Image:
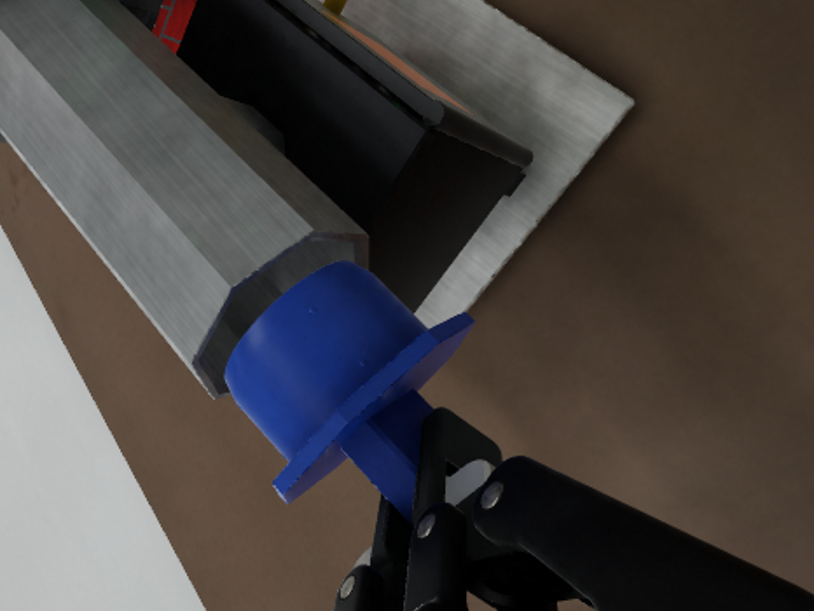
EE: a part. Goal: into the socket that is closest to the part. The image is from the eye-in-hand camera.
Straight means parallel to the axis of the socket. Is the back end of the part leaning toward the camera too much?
No

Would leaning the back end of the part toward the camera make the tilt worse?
No

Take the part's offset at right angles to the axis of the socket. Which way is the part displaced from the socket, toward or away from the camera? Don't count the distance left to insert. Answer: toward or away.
toward
